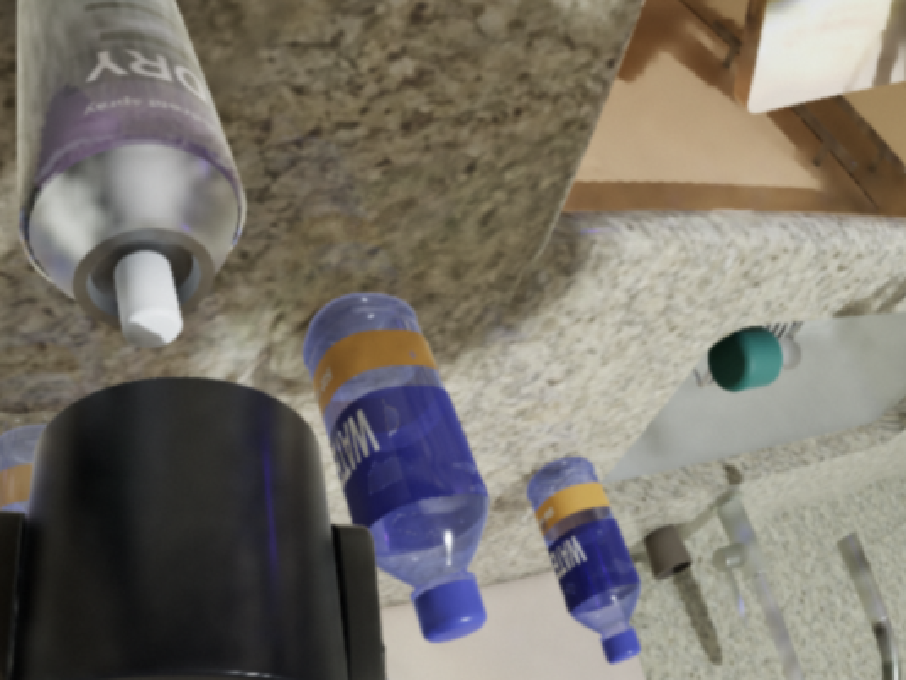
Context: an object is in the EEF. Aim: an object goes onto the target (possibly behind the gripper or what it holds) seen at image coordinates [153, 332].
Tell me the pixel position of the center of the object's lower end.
(177, 470)
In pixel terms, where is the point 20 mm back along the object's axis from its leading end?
(178, 570)
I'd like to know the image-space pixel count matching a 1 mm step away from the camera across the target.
3.2
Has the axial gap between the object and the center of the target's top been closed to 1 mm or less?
No
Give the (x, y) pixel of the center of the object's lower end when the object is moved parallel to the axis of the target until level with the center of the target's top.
(154, 340)
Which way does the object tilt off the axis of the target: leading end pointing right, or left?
Right
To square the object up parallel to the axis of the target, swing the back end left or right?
Right
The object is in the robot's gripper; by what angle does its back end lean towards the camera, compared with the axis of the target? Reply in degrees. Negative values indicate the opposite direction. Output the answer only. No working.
5
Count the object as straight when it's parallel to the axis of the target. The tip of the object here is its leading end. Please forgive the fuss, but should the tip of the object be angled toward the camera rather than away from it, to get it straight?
Yes
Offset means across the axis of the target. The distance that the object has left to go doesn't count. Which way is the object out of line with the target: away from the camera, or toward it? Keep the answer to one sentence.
It is out of line away from the camera.
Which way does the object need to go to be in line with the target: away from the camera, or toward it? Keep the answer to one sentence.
It needs to go toward the camera.
